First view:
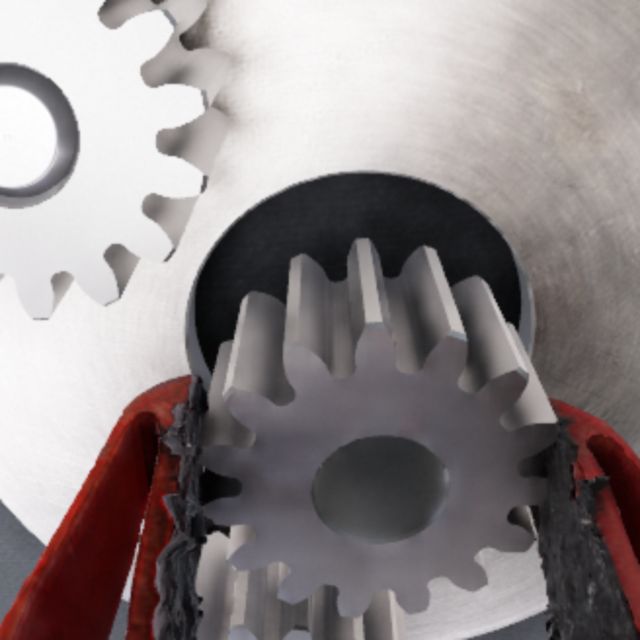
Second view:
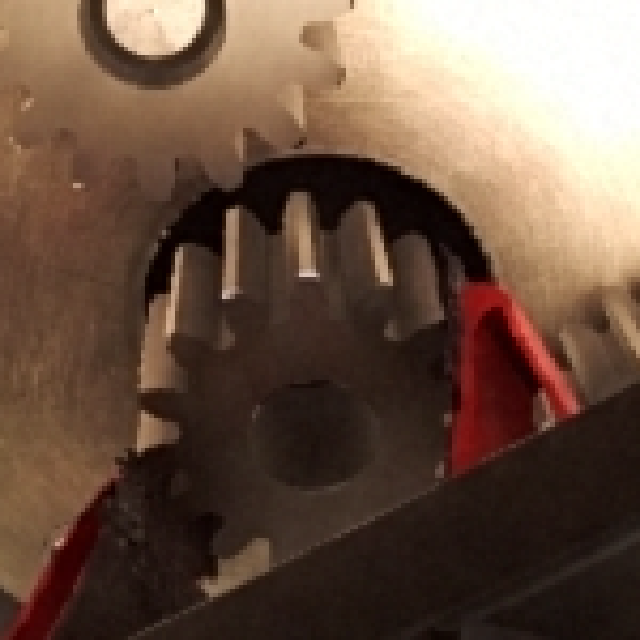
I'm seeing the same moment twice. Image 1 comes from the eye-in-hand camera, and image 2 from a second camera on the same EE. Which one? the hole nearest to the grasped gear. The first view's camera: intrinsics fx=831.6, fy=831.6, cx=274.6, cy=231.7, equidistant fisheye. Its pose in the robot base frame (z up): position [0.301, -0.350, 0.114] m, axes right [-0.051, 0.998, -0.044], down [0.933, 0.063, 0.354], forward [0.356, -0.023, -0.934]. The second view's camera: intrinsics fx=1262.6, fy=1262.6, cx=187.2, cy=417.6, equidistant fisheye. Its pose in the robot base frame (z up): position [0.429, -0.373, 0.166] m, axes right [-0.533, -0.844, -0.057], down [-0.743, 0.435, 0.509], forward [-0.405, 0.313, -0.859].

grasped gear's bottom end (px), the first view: (369, 380)
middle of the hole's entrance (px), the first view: (361, 341)
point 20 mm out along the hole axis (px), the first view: (369, 418)
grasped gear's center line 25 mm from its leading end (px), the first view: (380, 490)
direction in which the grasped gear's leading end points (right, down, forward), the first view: [0.05, -0.34, 0.94]
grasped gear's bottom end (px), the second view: (305, 338)
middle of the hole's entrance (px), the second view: (319, 327)
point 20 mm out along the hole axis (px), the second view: (325, 398)
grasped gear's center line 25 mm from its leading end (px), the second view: (313, 437)
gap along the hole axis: 7 mm
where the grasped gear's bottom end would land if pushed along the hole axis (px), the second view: (304, 316)
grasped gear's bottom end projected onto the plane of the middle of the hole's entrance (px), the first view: (366, 357)
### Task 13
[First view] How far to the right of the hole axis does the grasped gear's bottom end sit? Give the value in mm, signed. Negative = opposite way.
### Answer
1
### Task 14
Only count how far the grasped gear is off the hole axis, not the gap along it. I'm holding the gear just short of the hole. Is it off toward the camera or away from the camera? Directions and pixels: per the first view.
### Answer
It's off away from the camera.
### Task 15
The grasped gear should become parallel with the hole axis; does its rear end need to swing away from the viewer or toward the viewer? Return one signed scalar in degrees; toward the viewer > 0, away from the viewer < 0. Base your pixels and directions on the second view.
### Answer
0.7
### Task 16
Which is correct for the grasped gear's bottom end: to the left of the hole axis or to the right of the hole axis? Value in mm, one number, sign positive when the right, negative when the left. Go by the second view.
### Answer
-2
